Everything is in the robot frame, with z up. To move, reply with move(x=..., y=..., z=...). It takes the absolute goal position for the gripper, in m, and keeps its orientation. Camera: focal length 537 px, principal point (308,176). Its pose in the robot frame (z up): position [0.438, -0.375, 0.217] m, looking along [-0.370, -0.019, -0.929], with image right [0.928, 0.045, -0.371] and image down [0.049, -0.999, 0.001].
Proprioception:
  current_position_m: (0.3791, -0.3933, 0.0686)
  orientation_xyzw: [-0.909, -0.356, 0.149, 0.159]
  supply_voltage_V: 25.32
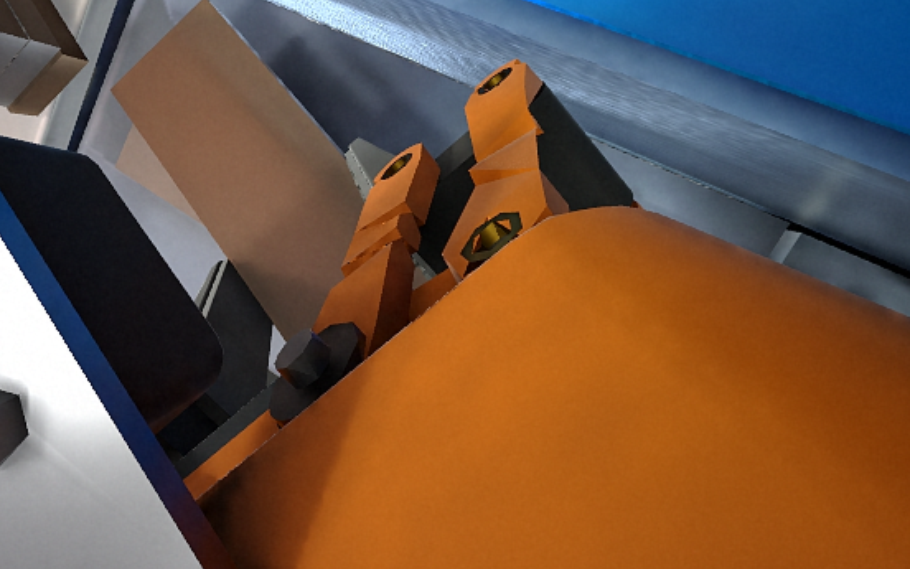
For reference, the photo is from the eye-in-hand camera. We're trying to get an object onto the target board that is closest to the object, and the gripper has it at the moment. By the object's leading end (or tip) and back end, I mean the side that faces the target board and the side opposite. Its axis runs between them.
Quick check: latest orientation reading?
[-0.909, -0.356, 0.149, 0.159]
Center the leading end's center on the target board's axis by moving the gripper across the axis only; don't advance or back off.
move(x=0.3662, y=-0.3883, z=0.0686)
